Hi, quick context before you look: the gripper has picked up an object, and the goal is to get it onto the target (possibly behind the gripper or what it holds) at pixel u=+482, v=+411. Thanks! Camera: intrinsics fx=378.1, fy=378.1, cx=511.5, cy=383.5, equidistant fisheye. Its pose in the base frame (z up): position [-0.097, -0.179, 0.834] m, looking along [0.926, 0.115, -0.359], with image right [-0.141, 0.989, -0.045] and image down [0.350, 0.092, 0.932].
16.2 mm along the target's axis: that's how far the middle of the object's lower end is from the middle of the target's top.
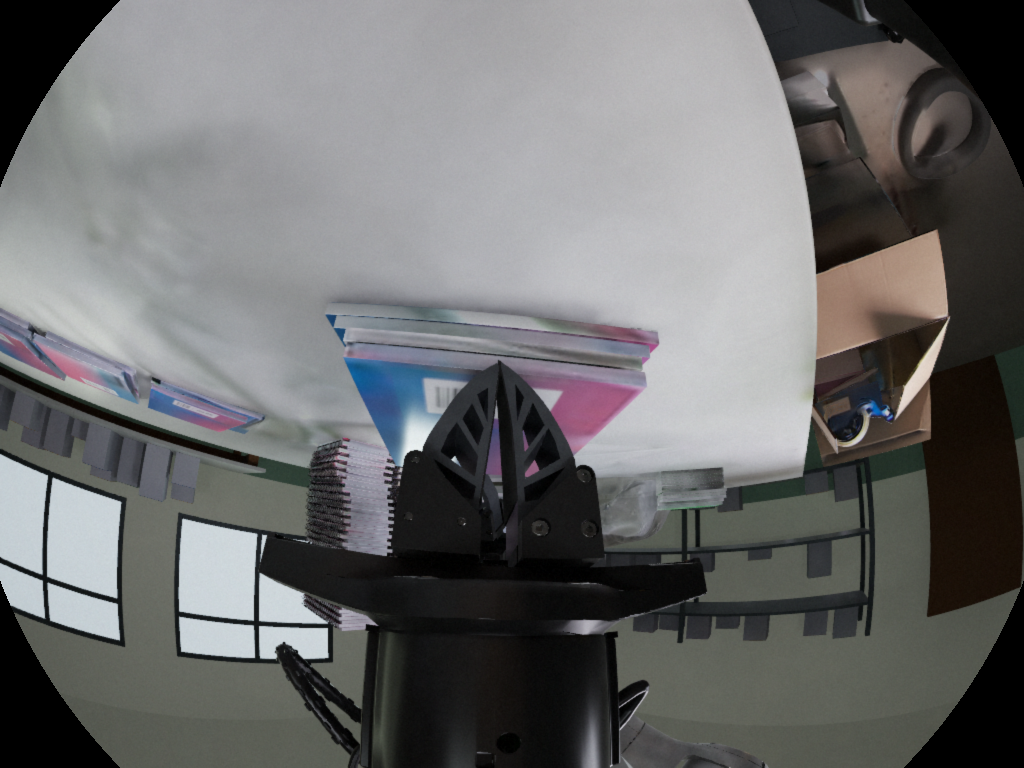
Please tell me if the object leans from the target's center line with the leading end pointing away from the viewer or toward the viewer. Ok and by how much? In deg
away, 6 deg
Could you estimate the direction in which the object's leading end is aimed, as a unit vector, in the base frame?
[0.10, 0.00, -0.99]
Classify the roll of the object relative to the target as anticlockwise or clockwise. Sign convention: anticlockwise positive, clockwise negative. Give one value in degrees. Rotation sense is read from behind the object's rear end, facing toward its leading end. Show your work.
Across its leading end, its midline runs from (379, 419) to (582, 436)
Matched to the target, that would run from (379, 420) to (582, 436)
So it's rolled about 1° clockwise
Answer: -1
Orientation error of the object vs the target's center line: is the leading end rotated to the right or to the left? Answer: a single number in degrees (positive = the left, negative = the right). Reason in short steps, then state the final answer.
Leading end at (482, 429)
10 mm back along its center line: (481, 443)
If it were straight, that would be at (481, 444)
The difference has a component of 0.1 px to the right
At about 1.49 px/mm, that's 0.1 / 1.49 = 0.1 mm
Its rear end leans asin(0.1 / 10) = 1° that way, so its leading end points to the left
Answer: 1
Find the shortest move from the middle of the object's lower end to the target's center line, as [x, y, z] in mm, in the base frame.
[11.4, -0.1, 0.0]
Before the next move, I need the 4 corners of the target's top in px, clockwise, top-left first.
(342, 339), (643, 369), (553, 445), (397, 432)
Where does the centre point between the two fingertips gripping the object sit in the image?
(500, 359)
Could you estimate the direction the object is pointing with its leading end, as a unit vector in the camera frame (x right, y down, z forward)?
[0.03, -0.89, 0.45]
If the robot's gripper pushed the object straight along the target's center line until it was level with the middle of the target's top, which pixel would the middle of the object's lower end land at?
(484, 406)
